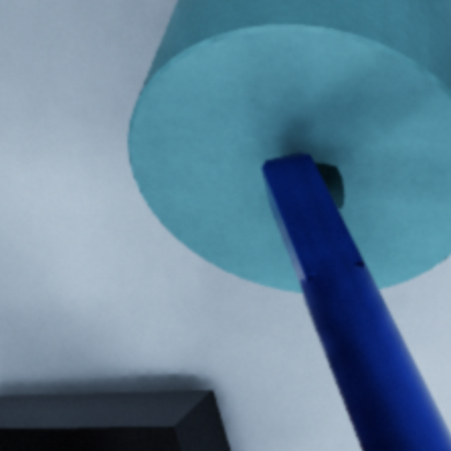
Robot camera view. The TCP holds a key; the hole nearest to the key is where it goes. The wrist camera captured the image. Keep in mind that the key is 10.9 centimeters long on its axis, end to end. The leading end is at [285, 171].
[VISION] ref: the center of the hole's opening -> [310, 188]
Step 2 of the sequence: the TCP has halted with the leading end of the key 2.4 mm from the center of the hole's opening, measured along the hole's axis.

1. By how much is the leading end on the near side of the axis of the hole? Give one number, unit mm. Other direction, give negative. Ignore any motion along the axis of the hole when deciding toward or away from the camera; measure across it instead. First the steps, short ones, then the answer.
Leading end at [285, 171], hole at [310, 188]
Gap along the axis ≈ 2.4 mm
Pushed straight in, it lands at [287, 161]
Its miss has a component of 21.5 px to the near side
Scale that way ≈ 4.4 px/mm
Offset = 21.5 / 4.4 = 4.9 mm
=> 4.9

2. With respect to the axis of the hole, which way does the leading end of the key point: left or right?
left

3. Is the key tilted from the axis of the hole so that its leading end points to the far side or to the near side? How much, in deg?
far side, 14°

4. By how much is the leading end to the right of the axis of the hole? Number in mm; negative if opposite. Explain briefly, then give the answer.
Leading end at [285, 171], hole at [310, 188]
Gap along the axis ≈ 2.4 mm
Pushed straight in, it lands at [287, 161]
Its miss has a component of 27.2 px left
Scale that way ≈ 6.1 px/mm
Offset = 27.2 / 6.1 = 4.5 mm
=> -4.5

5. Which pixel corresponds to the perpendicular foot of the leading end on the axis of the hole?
[309, 198]
